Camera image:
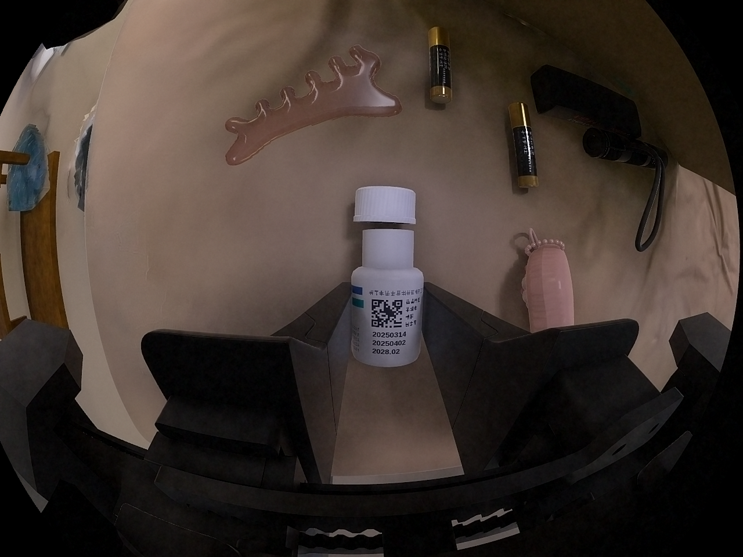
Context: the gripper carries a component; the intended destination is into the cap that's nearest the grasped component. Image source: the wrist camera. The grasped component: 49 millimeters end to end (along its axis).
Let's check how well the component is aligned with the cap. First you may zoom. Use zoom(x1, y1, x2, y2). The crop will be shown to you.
zoom(250, 180, 480, 410)
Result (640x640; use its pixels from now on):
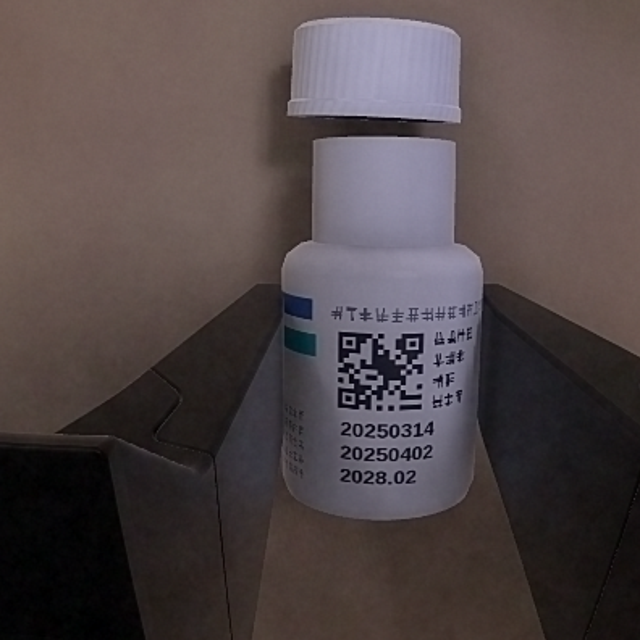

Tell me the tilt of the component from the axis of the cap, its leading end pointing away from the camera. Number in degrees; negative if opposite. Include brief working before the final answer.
If it were straight, the component would be seen about 90° from end-on
It's seen about 86° from end-on
Its tail end leans 90 - 86 = 4° towards the camera, so its leading end points away from the camera
Answer: 4

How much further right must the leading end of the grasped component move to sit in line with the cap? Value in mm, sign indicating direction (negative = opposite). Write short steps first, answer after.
Leading end at (384, 141), cap at (374, 118)
Gap along the axis ≈ 3.2 mm
Pushed straight in, it lands at (385, 117)
Its miss has a component of 11.3 px right
Scale that way ≈ 7.24 px/mm
Offset = 11.3 / 7.24 = 1.6 mm
Answer: -1.6
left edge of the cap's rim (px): (300, 116)
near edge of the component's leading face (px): (385, 136)
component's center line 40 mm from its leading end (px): (379, 432)
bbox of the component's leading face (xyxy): [313, 136, 455, 146]
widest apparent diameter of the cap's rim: 148 px
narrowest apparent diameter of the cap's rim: 4 px
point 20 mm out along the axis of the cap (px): (368, 256)
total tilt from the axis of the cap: 5 degrees
